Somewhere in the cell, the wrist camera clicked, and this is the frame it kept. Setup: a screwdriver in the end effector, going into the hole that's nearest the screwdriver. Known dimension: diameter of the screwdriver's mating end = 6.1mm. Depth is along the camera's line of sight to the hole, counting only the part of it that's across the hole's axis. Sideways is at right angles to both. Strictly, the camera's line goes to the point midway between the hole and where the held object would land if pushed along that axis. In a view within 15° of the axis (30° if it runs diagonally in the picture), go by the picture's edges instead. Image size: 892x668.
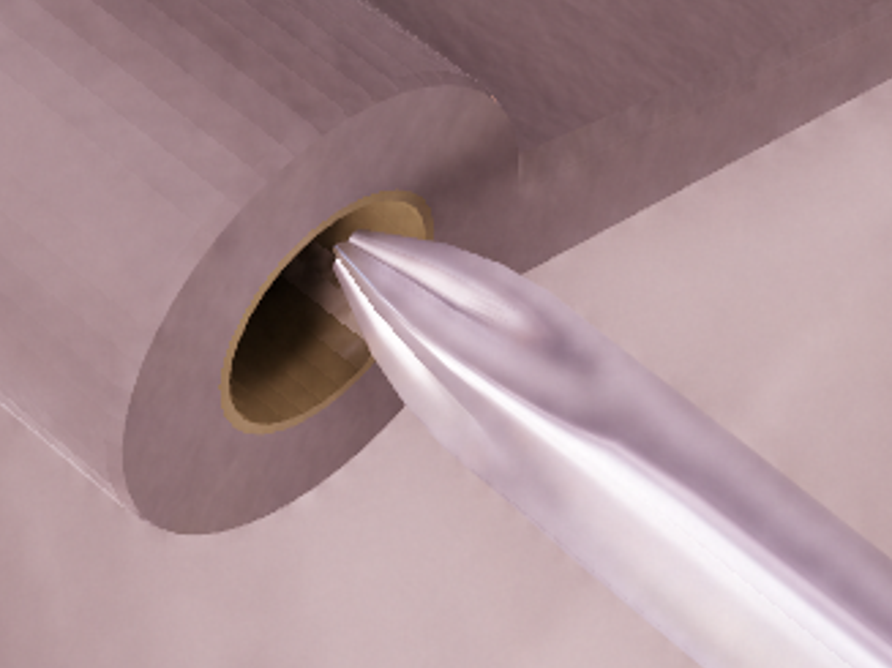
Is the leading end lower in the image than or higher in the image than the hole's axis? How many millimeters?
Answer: 2.0 mm higher
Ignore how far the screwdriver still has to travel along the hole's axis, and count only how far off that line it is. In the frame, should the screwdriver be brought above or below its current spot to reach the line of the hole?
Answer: Below
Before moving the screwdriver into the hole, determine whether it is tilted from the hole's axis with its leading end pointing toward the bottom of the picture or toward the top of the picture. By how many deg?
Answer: 1° up
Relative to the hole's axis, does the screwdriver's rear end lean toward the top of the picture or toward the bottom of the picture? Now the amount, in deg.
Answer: 1° down
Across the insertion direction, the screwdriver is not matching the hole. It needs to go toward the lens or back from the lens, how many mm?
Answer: Back from the lens, 2.2 mm.
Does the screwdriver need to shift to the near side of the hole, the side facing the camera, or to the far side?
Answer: far
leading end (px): [346, 248]
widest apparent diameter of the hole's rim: 272 px
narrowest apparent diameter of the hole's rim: 125 px
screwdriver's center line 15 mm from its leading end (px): [681, 517]
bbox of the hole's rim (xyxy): [229, 201, 425, 423]
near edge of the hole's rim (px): [278, 273]
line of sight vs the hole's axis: 62°
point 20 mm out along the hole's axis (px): [781, 665]
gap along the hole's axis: 0.2 mm
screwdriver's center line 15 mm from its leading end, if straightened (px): [686, 509]
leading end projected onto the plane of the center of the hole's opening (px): [343, 245]
